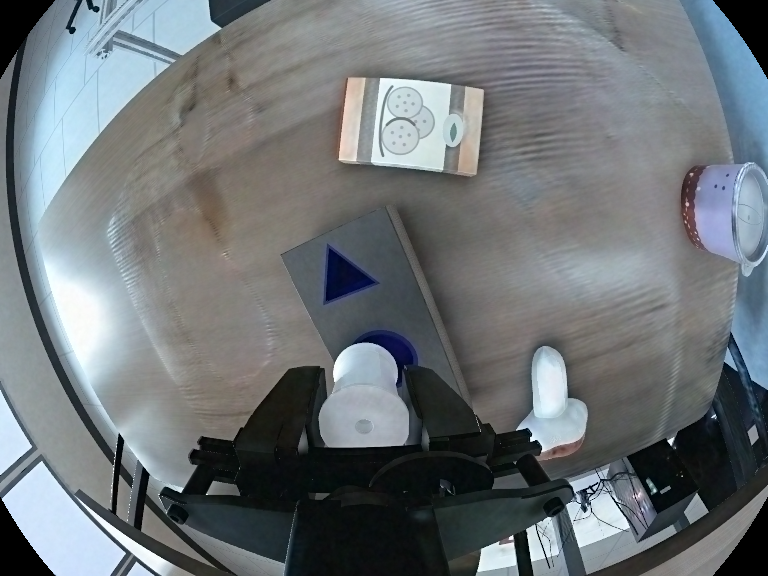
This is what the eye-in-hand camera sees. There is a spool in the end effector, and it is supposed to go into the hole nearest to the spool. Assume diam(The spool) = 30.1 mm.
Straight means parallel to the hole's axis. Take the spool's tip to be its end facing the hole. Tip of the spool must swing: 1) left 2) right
2
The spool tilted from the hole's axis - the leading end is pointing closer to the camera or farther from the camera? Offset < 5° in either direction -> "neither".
farther
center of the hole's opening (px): (382, 361)
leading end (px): (365, 372)
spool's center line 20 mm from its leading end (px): (365, 390)
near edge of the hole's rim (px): (390, 335)
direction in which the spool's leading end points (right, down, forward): [-0.05, -0.09, 0.99]
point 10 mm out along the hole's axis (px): (380, 372)
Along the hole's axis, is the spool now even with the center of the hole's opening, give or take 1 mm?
no
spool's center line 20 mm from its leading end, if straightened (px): (356, 398)
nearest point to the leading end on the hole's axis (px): (379, 374)
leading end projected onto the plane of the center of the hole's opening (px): (369, 360)
